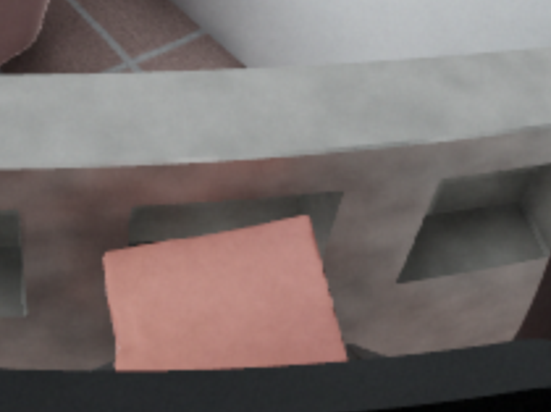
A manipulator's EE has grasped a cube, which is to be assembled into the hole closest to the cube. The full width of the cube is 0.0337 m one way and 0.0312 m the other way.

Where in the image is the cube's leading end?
(214, 274)
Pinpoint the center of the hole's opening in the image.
(228, 256)
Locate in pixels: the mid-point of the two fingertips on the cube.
(235, 371)
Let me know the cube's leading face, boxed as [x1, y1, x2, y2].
[101, 211, 312, 326]
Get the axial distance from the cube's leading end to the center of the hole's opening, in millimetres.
3.3
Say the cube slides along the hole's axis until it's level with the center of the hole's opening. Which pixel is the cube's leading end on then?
(211, 259)
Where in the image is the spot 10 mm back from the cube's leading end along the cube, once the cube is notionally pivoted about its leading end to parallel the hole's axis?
(225, 322)
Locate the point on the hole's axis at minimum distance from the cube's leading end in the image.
(232, 271)
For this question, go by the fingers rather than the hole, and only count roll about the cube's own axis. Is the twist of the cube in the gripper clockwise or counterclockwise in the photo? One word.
counterclockwise
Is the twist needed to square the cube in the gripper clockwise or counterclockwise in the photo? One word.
clockwise
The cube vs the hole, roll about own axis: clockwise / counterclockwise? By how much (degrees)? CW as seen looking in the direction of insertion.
12.6° counterclockwise
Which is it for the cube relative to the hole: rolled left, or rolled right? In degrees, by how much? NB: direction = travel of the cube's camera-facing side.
12.6° left
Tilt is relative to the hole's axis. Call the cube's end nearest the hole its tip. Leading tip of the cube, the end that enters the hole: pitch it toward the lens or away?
Away
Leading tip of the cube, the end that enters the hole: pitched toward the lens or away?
Toward the lens
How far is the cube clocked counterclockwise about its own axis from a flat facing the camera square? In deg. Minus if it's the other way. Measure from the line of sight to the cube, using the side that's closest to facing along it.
+0.9
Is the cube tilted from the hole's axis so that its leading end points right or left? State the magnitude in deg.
1.0° right
